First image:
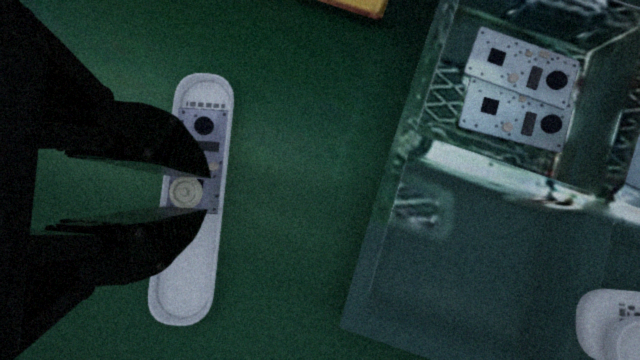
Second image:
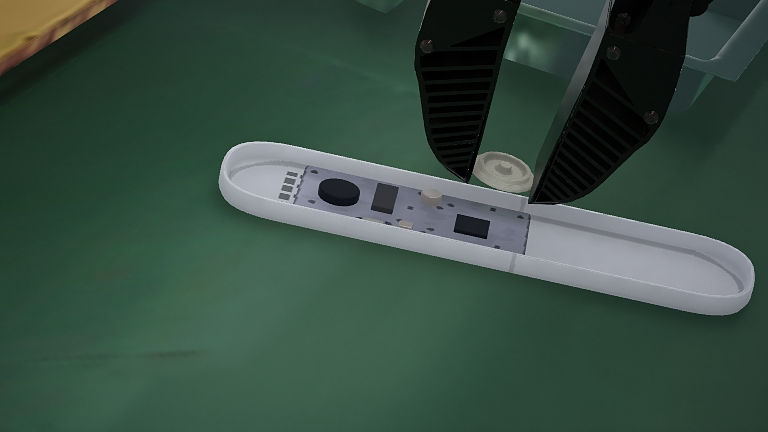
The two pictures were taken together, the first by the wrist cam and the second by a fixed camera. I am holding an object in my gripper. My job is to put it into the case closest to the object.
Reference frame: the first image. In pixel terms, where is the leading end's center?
[186, 192]
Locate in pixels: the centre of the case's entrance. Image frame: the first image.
[192, 192]
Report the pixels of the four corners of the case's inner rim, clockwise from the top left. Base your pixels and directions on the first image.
[179, 74], [232, 78], [206, 323], [146, 319]
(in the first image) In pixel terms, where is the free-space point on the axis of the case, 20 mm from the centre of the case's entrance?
[177, 188]
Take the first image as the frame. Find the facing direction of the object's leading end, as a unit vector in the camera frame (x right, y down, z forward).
[0.02, 0.05, 1.00]
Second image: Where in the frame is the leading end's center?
[502, 174]
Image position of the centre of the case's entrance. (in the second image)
[488, 218]
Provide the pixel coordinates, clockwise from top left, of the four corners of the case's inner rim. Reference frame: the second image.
[240, 136], [747, 247], [747, 304], [219, 188]
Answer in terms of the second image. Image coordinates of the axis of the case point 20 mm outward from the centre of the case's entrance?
[502, 155]
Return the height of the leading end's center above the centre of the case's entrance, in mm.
13.2
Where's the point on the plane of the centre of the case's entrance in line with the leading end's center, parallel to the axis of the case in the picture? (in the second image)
[492, 216]
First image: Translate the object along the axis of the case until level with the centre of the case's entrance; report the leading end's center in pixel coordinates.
[195, 194]
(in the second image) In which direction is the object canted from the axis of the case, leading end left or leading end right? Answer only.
left
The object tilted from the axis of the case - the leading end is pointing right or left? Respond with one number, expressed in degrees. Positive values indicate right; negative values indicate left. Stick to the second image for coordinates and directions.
-5.5
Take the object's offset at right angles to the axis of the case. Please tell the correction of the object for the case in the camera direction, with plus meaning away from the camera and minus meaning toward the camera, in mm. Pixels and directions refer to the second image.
-2.1 mm
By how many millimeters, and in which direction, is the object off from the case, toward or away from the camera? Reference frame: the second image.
2.1 mm away from the camera
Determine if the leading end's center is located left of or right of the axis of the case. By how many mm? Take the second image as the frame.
1.0 mm right
